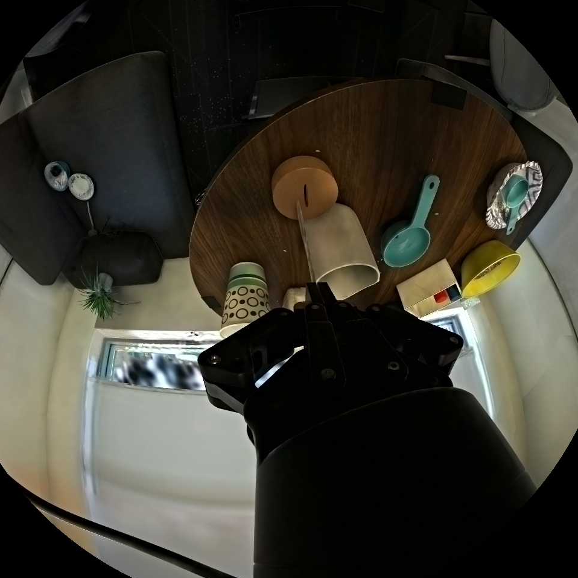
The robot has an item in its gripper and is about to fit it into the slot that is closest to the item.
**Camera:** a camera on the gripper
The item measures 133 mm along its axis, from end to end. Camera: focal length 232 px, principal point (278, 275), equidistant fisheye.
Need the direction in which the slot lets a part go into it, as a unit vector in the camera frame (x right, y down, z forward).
[-0.07, -0.83, 0.56]
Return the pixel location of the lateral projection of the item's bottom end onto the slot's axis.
(307, 200)
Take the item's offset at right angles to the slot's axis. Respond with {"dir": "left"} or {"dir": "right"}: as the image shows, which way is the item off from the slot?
{"dir": "left"}
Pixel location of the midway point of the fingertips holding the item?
(315, 294)
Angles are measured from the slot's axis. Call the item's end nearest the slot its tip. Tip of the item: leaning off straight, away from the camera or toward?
Away
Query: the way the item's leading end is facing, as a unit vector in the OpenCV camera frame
[-0.05, -0.72, 0.69]
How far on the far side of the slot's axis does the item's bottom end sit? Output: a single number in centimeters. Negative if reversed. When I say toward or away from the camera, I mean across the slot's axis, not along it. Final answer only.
+1.28
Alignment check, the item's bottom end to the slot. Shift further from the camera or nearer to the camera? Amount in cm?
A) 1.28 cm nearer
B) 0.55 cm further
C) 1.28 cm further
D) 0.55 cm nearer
A
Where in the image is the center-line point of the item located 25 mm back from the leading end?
(301, 224)
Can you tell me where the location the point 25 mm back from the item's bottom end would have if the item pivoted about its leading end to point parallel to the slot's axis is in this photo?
(302, 227)
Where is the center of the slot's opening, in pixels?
(306, 196)
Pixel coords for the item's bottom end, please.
(298, 211)
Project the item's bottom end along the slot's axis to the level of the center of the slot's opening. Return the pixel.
(297, 207)
